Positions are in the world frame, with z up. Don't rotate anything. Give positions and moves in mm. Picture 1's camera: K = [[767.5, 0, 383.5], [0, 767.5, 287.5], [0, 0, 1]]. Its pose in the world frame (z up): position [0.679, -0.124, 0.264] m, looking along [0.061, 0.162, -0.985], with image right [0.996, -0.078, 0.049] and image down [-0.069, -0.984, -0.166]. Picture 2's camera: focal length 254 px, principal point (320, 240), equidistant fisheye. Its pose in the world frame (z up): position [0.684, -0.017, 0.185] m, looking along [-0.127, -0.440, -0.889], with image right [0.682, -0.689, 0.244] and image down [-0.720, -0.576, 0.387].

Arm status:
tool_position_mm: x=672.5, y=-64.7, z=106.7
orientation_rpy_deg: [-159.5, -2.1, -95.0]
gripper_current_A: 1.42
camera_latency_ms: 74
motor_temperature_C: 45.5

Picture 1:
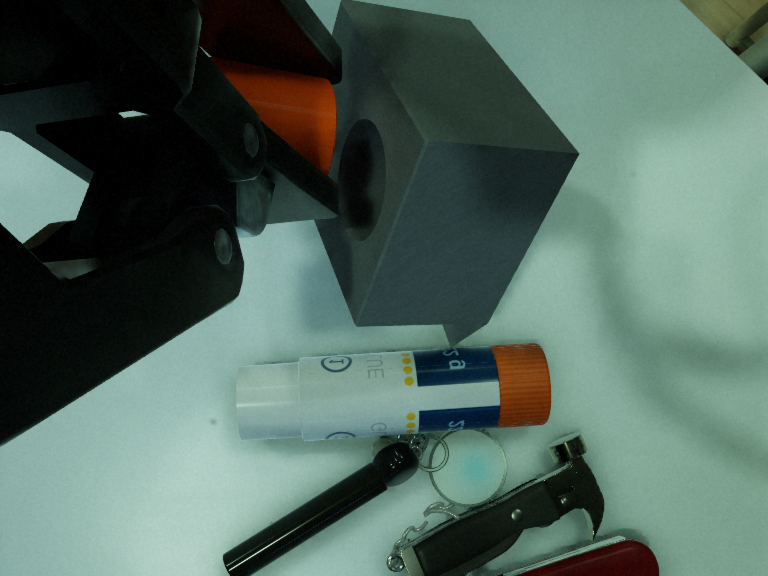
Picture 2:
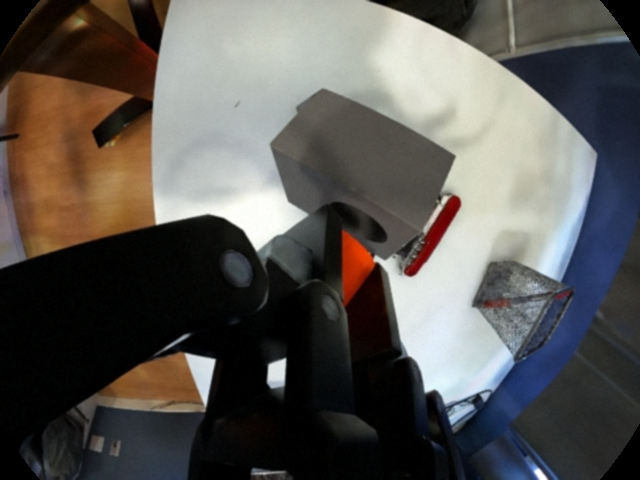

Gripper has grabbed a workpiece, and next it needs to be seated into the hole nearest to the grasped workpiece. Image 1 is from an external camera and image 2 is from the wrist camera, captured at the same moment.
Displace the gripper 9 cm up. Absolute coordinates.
x=672.5, y=-64.7, z=196.7
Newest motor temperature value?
45.5 C
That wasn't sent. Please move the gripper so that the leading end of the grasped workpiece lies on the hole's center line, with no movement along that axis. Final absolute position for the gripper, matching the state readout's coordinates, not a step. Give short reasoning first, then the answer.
Now at x=672.5, y=-64.7, z=106.7
Move by x=-3.0, y=-5.1, z=-7.6
x: 672.5 - 3.0 = 669.5
y: -64.7 - 5.1 = -69.8
z: 106.7 - 7.6 = 99.1
Final answer: x=669.5, y=-69.8, z=99.1
